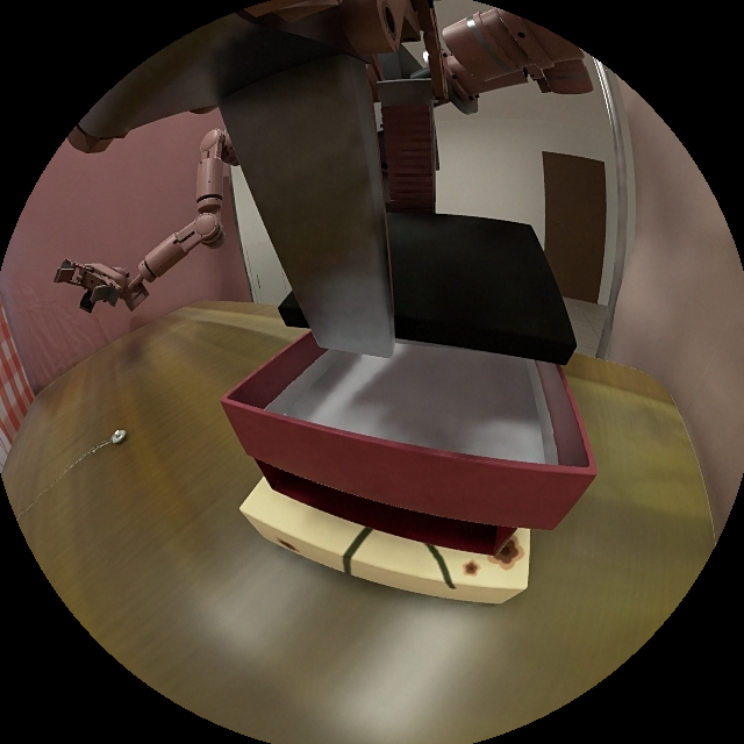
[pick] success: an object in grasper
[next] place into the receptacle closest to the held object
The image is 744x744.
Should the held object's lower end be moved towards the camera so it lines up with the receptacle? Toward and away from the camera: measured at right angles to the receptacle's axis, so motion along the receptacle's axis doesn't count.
Yes

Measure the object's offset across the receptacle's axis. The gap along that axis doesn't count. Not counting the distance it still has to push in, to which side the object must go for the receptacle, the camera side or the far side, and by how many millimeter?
To the camera side, 24.9 mm.

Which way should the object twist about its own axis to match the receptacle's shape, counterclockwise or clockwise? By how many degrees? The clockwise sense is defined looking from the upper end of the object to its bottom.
Clockwise, 1°

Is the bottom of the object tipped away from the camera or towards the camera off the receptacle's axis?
Away

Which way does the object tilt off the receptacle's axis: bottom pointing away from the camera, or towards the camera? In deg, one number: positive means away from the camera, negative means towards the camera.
21

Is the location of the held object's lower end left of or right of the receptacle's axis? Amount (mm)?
Right, 5.9 mm

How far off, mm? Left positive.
-5.9 mm
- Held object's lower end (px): (436, 267)
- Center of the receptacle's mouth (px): (419, 344)
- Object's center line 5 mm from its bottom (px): (435, 254)
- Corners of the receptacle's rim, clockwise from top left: (224, 398), (351, 302), (533, 315), (592, 468)
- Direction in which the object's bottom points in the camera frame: [0.15, 0.61, 0.78]
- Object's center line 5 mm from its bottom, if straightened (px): (435, 253)
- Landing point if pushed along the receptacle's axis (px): (436, 316)
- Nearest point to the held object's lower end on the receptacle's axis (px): (417, 281)
